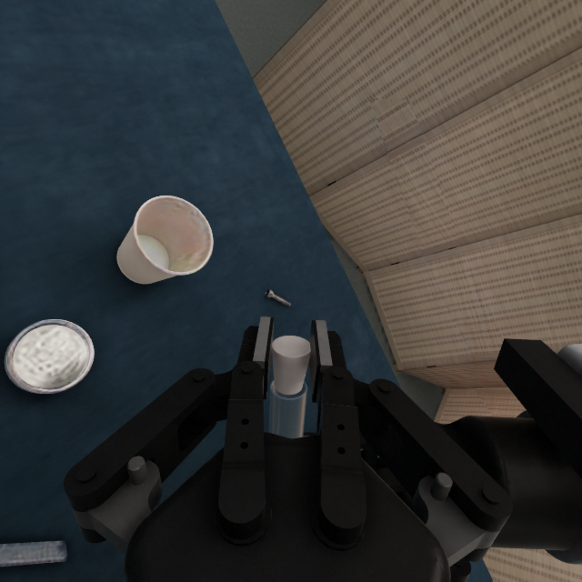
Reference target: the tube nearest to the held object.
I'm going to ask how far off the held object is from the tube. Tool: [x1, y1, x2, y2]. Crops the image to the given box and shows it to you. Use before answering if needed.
[230, 330, 360, 460]
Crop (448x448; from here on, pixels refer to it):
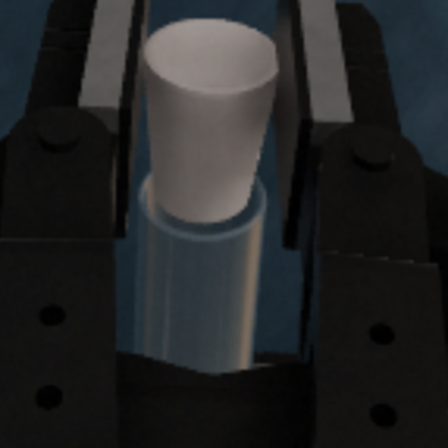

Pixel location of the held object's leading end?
(200, 194)

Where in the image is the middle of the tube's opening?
(202, 193)

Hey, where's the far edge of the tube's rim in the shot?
(204, 157)

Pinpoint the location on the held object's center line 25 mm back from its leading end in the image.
(212, 59)

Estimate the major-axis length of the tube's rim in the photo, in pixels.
114 px

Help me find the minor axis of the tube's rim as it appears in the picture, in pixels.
74 px

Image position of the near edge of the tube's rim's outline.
(200, 232)

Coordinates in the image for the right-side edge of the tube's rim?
(259, 196)

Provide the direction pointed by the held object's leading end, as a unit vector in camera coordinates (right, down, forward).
[-0.07, 0.91, 0.41]

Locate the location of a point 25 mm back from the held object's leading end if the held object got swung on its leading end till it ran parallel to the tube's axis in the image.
(208, 60)

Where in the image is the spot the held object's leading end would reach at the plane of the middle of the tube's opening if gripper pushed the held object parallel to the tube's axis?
(199, 220)

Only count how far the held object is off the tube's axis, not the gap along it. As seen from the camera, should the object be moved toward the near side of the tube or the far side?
far

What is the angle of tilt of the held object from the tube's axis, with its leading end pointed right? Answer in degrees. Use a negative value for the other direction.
-1
